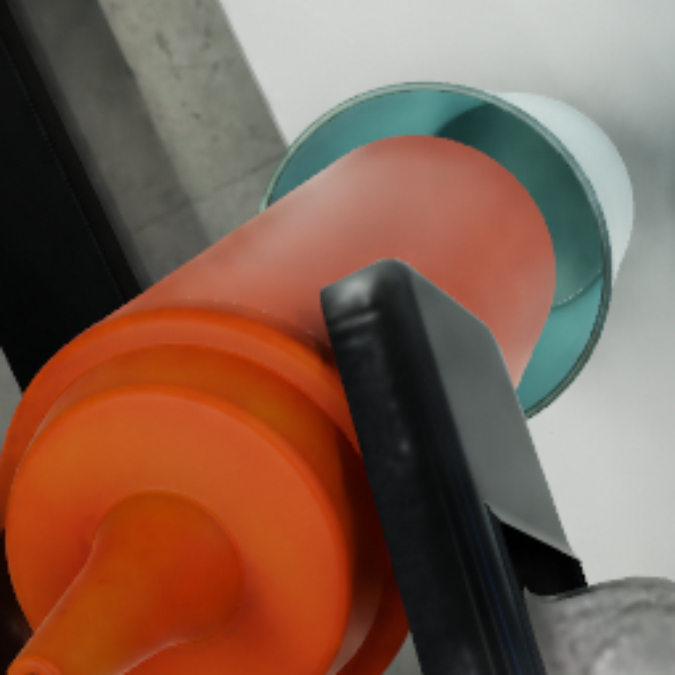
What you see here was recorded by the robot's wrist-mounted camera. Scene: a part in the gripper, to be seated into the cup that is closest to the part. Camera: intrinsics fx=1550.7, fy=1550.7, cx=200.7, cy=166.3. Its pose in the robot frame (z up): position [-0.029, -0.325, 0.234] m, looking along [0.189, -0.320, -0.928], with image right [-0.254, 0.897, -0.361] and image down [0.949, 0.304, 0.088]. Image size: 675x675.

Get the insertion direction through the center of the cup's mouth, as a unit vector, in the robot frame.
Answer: [0.00, 0.00, -1.00]
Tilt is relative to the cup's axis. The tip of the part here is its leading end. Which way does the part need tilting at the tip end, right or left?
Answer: Right
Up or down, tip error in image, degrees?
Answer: Up 5°
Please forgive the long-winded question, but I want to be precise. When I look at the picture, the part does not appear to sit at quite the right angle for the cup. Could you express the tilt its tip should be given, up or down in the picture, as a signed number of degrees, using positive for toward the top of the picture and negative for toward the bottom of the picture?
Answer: -5°
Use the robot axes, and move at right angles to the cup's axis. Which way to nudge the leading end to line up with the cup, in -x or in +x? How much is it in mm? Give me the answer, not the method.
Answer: 0 mm
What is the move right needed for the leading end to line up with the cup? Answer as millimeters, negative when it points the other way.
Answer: 0
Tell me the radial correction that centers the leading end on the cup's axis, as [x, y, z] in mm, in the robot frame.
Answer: [0.4, -0.1, 0.0]
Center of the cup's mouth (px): (424, 264)
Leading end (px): (420, 265)
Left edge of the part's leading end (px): (291, 258)
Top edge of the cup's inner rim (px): (427, 89)
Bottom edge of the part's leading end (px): (421, 393)
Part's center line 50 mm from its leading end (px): (317, 388)
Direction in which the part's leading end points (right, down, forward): [0.33, -0.18, 0.93]
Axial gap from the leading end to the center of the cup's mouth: 3 mm
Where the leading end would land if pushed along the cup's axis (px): (426, 261)
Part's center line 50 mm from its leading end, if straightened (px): (302, 341)
